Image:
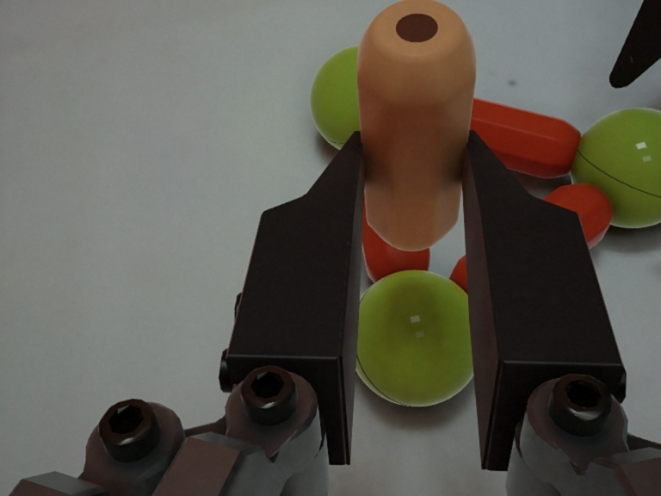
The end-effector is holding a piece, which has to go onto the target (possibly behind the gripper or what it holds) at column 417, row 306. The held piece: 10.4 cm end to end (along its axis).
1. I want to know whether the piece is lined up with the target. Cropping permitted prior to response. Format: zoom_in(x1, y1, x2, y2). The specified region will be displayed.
zoom_in(320, 130, 550, 360)
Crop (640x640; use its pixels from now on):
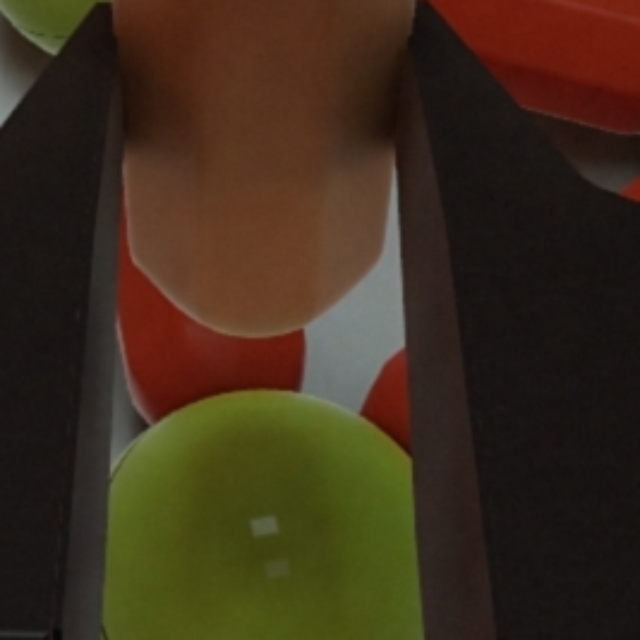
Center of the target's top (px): (270, 491)
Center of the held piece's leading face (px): (249, 440)
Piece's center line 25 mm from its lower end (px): (253, 276)
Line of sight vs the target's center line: 27.3 degrees
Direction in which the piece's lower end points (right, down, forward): [0.08, 0.53, 0.84]
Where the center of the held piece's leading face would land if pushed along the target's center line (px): (248, 453)
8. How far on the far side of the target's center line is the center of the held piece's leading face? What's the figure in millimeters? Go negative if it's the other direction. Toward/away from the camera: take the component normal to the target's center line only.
+3.5
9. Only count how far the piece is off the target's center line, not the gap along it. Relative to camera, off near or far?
Far
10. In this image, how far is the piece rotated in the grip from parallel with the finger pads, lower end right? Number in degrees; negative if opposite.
+0.3
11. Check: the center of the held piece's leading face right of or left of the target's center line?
Left
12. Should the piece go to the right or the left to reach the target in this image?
The right
